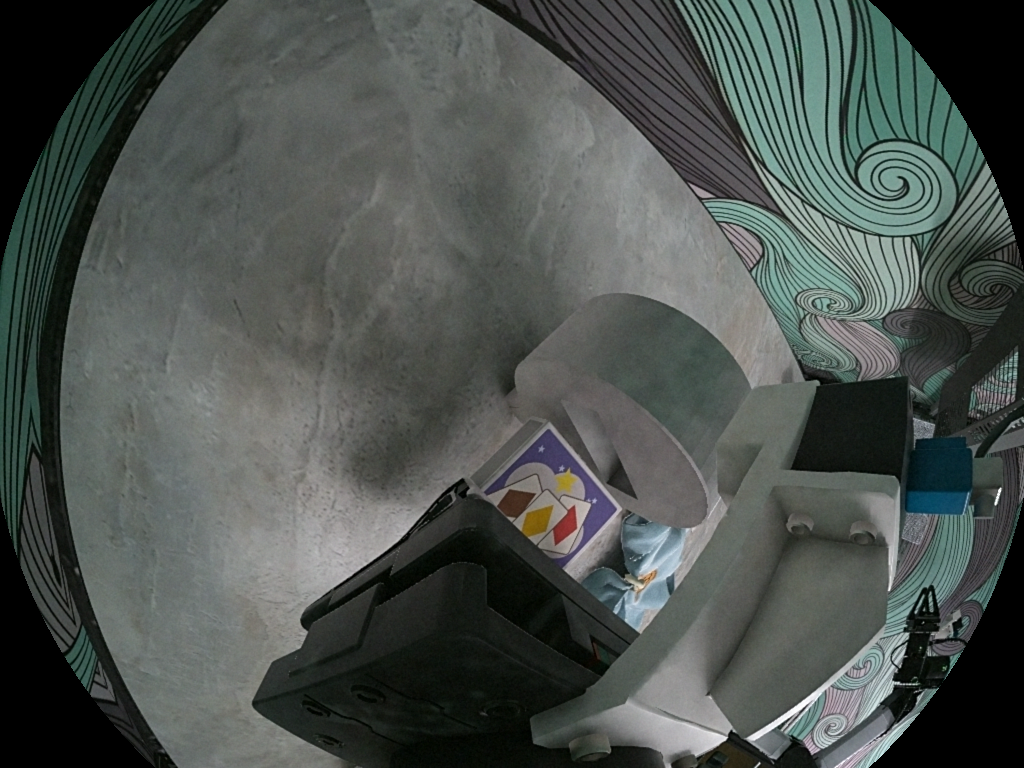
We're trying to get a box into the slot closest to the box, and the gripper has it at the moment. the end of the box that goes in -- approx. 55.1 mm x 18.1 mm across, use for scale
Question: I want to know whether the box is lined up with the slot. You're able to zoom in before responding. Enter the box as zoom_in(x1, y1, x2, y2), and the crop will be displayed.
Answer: zoom_in(460, 350, 710, 600)
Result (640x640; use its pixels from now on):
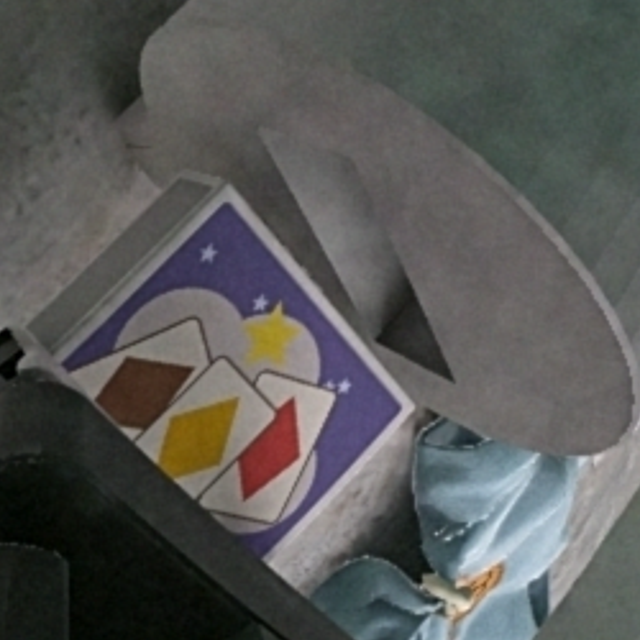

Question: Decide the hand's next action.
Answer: Swing the box's rear end 4 degrees towards the camera, pivoting on its leading end. Twist it 19 degrees clockwise, as seen from its rear end. Move the box 4.8 mm right and 14.0 mm towards the camera. Then guide it straight in.
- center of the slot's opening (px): [365, 266]
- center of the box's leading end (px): [306, 289]
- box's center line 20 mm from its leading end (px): [223, 376]
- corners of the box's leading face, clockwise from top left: [185, 166], [230, 176], [420, 404], [365, 376]
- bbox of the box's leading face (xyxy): [185, 166, 420, 404]
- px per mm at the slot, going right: 6.4
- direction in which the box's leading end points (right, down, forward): [0.71, -0.67, 0.23]
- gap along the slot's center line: 4.9 mm
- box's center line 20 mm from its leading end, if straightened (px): [226, 378]
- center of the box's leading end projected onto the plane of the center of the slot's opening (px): [325, 268]
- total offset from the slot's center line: 14.8 mm
